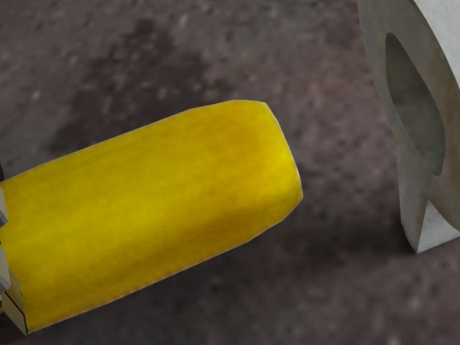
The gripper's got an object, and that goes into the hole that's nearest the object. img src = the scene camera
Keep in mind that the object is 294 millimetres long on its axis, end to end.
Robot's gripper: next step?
Move the object 1.9 mm toward the bottom of the picture and 4.3 mm toward the viewer. Then slide it straight in.
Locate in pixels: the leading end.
(288, 149)
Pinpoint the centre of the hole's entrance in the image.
(413, 106)
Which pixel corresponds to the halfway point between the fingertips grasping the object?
(6, 291)
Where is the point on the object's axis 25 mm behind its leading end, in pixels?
(193, 187)
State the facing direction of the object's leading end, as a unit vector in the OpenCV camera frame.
[0.93, -0.38, 0.02]
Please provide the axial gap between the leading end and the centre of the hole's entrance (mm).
31.3 mm
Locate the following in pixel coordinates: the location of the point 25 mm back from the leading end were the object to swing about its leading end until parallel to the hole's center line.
(193, 187)
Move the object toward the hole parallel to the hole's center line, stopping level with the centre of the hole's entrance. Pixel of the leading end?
(406, 101)
